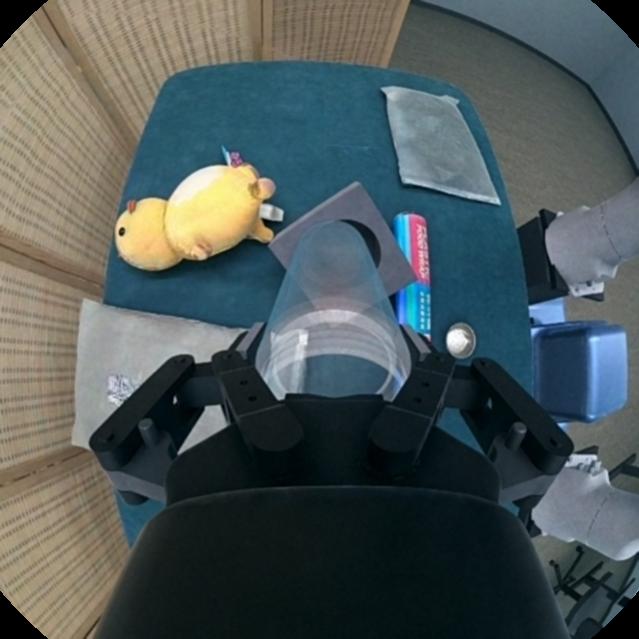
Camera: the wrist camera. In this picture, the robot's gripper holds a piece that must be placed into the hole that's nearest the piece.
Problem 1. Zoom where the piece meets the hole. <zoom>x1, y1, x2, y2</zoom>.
<zoom>220, 140, 510, 430</zoom>
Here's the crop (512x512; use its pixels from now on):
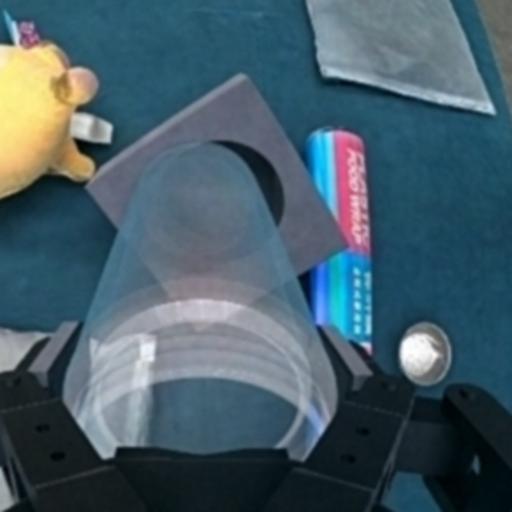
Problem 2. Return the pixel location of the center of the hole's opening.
[221, 203]
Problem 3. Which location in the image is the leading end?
[197, 200]
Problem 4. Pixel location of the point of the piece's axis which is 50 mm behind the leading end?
[197, 233]
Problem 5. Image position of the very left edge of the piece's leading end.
[136, 204]
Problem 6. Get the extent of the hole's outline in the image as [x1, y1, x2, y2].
[157, 140, 284, 261]
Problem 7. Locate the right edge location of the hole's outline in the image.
[284, 200]
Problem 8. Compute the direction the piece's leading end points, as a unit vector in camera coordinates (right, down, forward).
[0.03, -0.51, 0.86]
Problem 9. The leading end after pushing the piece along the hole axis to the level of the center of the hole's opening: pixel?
[197, 198]
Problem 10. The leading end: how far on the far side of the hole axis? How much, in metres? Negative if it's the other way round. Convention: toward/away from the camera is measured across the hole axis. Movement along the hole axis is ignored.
-0.0037
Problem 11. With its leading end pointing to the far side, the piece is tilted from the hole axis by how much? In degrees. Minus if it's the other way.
-1
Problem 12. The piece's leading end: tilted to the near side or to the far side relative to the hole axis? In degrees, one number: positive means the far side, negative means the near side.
-1
